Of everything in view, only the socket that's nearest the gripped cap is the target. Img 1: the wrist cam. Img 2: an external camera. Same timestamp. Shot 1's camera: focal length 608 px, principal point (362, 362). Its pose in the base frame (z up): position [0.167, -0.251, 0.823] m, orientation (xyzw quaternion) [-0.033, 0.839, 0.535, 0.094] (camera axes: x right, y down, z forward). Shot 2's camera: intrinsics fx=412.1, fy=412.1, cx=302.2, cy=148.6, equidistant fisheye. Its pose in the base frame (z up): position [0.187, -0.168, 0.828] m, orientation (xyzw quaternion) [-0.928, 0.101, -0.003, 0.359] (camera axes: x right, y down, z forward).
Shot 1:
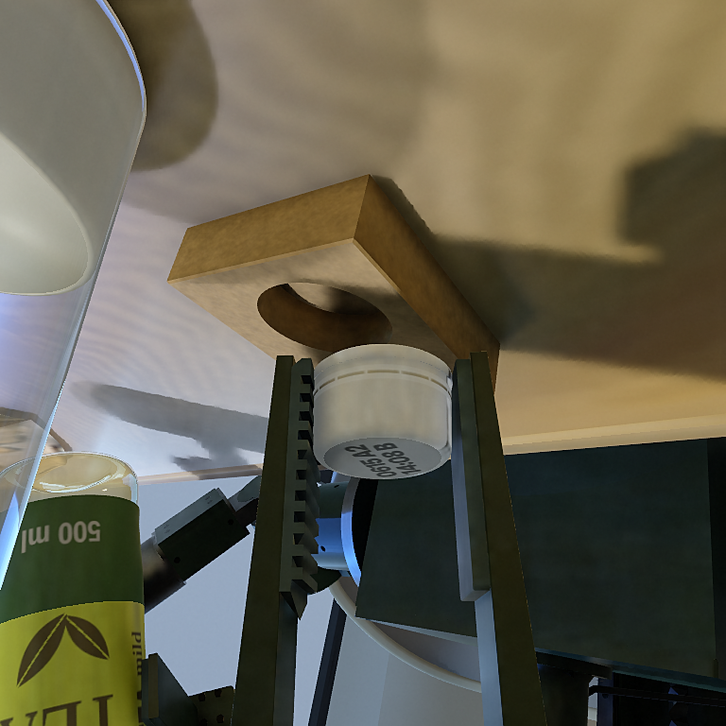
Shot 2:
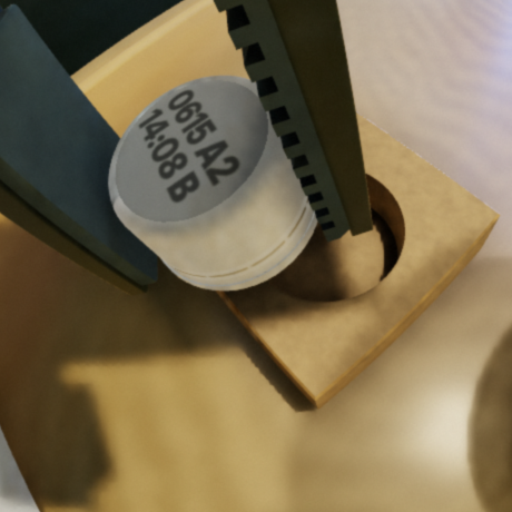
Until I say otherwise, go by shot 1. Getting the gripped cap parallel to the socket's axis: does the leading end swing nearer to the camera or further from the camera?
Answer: nearer

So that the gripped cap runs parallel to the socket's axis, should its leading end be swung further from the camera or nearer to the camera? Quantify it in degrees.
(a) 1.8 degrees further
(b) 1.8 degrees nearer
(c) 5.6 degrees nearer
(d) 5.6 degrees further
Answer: c

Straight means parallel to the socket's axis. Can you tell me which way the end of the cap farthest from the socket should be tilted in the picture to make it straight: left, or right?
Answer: Left

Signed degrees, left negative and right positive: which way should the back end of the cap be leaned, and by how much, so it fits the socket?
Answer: -10.0°

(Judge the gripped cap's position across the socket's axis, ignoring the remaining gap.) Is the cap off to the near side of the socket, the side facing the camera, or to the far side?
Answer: near

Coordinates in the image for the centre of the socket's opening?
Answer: (324, 321)

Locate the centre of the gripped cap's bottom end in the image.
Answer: (381, 377)

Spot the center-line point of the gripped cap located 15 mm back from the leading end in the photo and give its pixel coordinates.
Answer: (382, 439)

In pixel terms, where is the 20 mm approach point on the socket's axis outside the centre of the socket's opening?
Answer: (305, 398)

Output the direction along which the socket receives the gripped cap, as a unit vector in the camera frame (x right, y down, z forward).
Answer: [0.19, -0.89, 0.41]

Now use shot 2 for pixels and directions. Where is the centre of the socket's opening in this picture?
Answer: (324, 226)

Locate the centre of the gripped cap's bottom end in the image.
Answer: (235, 207)

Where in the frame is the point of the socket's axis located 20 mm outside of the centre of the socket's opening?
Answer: (321, 163)

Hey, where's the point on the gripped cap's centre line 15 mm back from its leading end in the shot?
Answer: (199, 161)

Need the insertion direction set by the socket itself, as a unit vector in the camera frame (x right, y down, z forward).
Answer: [0.07, 0.67, 0.74]

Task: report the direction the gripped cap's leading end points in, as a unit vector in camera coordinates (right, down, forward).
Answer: [0.24, 0.57, 0.79]

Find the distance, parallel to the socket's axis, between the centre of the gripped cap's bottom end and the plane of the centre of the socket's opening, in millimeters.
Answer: 11.9 mm

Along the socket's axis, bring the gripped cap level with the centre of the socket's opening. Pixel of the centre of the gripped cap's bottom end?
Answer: (247, 239)

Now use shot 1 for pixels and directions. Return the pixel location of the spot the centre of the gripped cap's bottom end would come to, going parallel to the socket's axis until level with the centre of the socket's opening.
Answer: (390, 332)

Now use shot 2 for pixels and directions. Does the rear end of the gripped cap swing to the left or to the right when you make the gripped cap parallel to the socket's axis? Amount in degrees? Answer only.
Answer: right, 10.8 degrees

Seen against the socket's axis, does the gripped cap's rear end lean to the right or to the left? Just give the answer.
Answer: left
